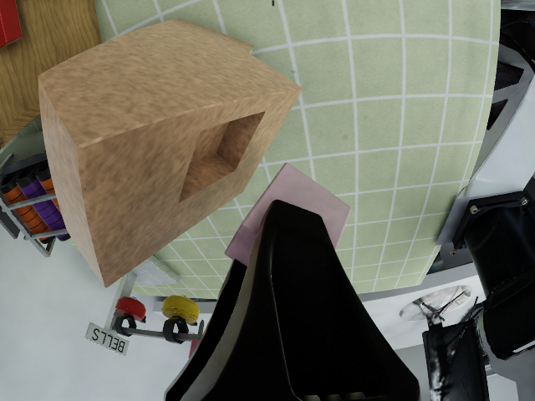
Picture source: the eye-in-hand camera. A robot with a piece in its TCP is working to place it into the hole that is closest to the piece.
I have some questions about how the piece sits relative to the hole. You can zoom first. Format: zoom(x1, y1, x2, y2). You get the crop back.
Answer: zoom(100, 70, 310, 280)
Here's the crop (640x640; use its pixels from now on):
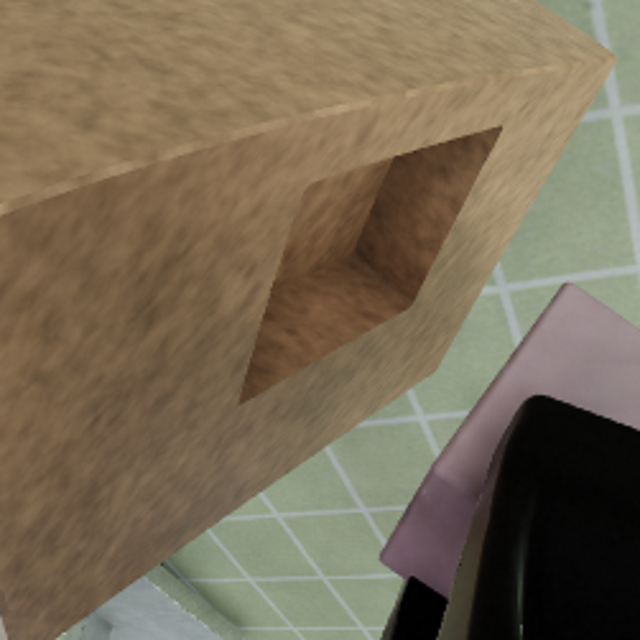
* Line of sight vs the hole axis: 67 degrees
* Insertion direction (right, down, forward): [-0.74, -0.66, 0.14]
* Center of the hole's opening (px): (370, 260)
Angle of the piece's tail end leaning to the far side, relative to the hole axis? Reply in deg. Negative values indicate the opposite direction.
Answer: 8
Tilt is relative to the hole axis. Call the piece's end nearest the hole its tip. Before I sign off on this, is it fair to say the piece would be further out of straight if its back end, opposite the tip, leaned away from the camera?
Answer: Yes
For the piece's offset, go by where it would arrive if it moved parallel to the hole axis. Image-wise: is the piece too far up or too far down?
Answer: Too far down
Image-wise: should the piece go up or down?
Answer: Up
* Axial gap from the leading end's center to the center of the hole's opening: 24.5 mm
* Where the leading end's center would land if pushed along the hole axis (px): (343, 311)
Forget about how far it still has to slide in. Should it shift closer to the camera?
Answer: Yes
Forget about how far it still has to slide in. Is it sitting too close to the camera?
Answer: No
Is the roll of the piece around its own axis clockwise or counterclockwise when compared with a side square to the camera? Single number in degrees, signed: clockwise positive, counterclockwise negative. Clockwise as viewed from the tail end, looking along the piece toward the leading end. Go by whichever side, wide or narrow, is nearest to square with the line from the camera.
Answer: 32
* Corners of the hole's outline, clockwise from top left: (305, 184), (505, 124), (411, 307), (237, 407)
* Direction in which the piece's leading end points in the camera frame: [-0.82, -0.57, 0.00]
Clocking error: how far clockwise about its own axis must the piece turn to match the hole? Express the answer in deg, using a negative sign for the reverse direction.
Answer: 13
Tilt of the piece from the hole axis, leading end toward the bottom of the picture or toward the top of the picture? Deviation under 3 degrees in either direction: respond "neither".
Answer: Down
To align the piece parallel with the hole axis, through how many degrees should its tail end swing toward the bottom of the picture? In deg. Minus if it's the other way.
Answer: 8
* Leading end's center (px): (466, 424)
